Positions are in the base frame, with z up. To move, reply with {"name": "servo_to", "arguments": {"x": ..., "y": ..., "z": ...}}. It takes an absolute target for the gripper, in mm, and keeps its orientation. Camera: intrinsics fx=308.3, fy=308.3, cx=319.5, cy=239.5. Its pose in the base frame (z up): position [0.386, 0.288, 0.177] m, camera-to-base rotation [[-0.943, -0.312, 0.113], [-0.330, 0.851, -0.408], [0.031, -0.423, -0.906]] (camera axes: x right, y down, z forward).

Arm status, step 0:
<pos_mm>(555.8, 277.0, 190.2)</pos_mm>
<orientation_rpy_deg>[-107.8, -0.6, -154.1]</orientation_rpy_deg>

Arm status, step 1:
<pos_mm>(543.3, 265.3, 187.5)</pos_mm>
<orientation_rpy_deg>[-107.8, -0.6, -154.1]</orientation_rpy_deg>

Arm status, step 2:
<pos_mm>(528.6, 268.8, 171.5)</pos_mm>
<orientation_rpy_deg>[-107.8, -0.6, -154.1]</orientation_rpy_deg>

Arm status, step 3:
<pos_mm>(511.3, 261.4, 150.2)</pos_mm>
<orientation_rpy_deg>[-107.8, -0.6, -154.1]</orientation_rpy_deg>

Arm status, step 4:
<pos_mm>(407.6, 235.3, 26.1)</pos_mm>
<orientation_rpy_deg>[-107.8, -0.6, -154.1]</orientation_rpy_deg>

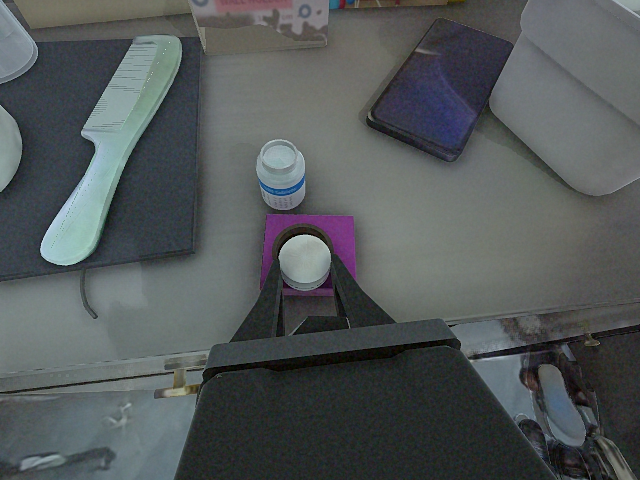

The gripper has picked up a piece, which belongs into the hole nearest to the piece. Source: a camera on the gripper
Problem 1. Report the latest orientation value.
[-107.8, -0.6, -154.1]

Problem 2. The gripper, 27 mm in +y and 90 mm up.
{"name": "servo_to", "arguments": {"x": 407.6, "y": 262.3, "z": 116.1}}

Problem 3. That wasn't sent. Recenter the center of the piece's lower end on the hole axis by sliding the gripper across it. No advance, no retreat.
{"name": "servo_to", "arguments": {"x": 412.7, "y": 225.1, "z": 26.1}}

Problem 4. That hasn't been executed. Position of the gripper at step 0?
(555.8, 277.0, 190.2)

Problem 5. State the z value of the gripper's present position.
26.1
